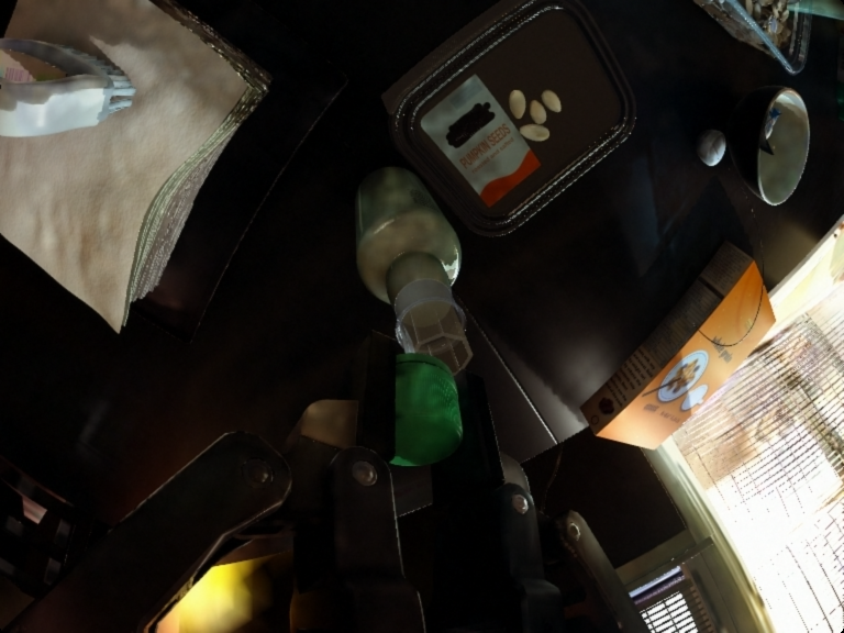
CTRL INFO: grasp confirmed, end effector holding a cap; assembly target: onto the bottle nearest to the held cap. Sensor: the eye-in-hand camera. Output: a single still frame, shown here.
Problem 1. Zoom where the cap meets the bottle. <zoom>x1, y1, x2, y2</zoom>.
<zoom>310, 270, 500, 460</zoom>
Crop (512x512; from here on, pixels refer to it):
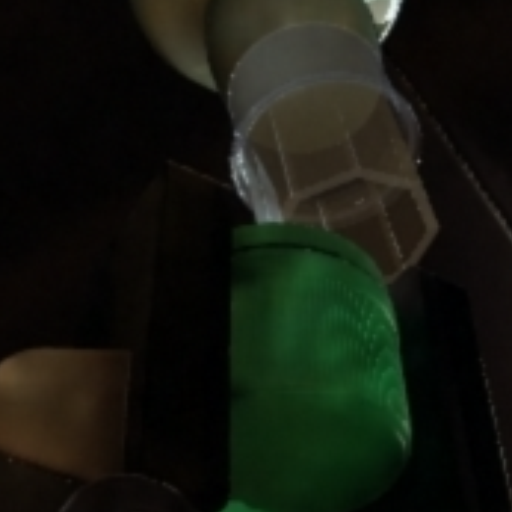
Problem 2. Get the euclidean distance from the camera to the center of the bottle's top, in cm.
11.2 cm
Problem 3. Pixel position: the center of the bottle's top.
[352, 237]
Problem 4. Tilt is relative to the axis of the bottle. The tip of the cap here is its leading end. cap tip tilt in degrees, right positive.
6
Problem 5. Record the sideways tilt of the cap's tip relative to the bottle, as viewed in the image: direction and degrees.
Right, 6°
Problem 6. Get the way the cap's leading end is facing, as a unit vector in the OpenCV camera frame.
[-0.06, -0.59, 0.81]
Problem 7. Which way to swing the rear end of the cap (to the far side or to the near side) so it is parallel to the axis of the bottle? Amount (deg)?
far side, 2 degrees
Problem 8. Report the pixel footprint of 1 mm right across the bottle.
8.7
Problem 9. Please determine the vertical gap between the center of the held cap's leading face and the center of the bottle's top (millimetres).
7.3 mm
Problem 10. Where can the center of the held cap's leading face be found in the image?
[272, 306]
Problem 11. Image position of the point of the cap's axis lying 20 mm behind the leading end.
[280, 457]
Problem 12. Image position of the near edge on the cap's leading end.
[247, 223]
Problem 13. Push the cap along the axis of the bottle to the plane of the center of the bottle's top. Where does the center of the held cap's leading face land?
[263, 259]
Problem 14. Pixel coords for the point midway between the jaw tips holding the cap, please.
[274, 278]
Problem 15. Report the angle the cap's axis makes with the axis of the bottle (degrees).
7 degrees
